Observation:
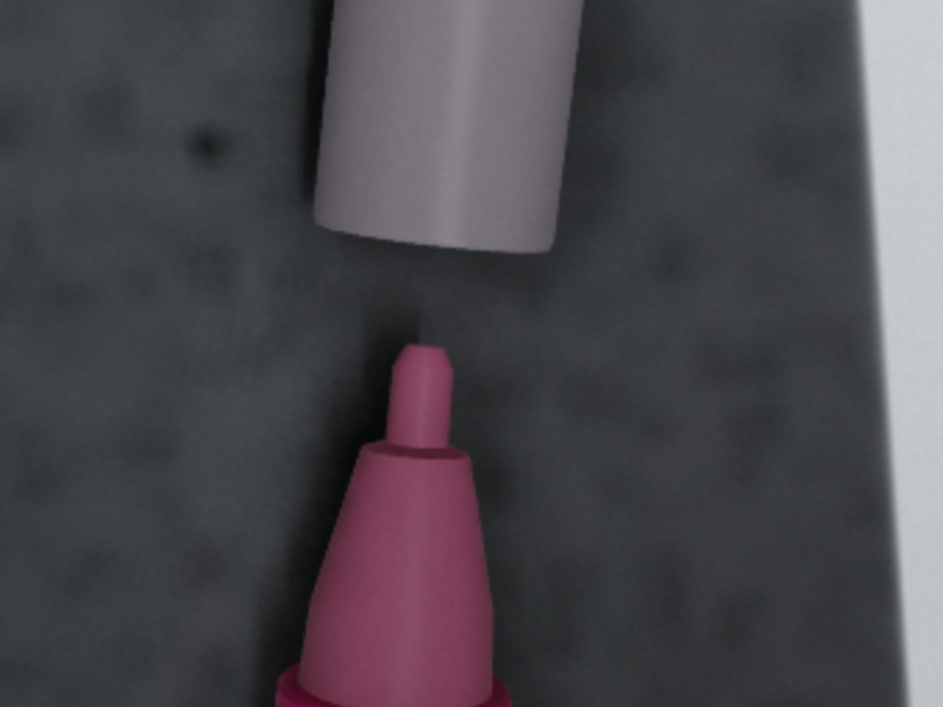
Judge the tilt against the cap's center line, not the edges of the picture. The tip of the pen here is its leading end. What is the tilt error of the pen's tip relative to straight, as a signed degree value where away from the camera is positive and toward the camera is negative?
+5°
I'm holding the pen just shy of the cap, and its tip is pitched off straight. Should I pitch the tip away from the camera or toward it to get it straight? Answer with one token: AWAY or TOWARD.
TOWARD
